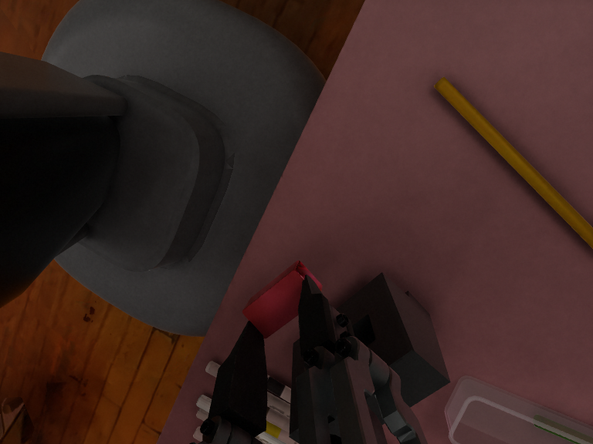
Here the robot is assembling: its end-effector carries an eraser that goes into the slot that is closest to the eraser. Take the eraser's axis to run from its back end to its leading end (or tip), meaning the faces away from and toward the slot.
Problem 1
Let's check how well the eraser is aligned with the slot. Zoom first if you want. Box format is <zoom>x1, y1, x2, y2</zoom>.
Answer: <zoom>230, 254, 420, 444</zoom>
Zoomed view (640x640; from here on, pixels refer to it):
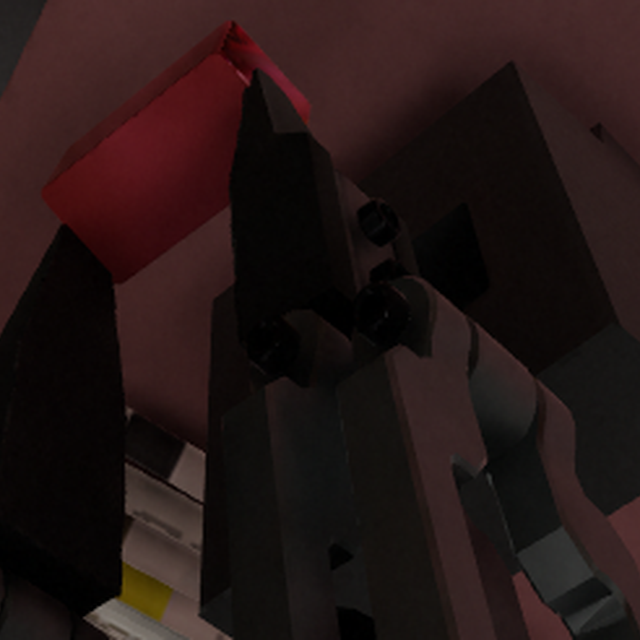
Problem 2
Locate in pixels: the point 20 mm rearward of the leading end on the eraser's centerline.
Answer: x=134, y=106
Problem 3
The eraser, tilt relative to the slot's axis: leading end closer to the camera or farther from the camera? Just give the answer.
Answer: Closer
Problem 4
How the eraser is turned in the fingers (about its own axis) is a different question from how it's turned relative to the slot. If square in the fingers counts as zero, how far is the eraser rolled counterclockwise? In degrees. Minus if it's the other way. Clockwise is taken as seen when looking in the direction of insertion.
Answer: -1
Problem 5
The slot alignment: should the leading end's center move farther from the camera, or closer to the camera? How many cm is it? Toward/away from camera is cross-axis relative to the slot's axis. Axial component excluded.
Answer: Closer, 0.3 cm
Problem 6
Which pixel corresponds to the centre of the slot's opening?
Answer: x=375, y=318
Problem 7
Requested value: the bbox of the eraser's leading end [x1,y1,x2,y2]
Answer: [116, 106, 315, 291]
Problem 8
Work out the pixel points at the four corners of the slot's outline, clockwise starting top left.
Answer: x=277, y=344, x=466, y=199, x=490, y=287, x=280, y=441
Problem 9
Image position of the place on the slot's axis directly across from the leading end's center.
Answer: x=225, y=199
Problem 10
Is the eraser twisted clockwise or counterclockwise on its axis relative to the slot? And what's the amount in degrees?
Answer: 0°
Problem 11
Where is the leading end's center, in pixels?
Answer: x=217, y=197
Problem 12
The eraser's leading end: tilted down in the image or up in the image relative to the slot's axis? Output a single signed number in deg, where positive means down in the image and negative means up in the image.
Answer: +9
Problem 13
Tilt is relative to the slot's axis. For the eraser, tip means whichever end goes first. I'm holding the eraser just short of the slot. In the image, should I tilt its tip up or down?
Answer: Up
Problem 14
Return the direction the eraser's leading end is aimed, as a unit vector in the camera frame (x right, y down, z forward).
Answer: [0.66, 0.75, 0.07]
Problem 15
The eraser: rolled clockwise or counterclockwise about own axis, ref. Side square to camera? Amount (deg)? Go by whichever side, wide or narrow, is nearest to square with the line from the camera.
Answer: Clockwise, 27°
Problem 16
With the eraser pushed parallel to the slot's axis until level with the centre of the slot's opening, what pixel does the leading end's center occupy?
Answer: x=364, y=315
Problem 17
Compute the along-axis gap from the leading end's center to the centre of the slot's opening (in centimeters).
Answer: 3.4 cm
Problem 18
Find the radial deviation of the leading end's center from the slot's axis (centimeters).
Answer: 0.3 cm
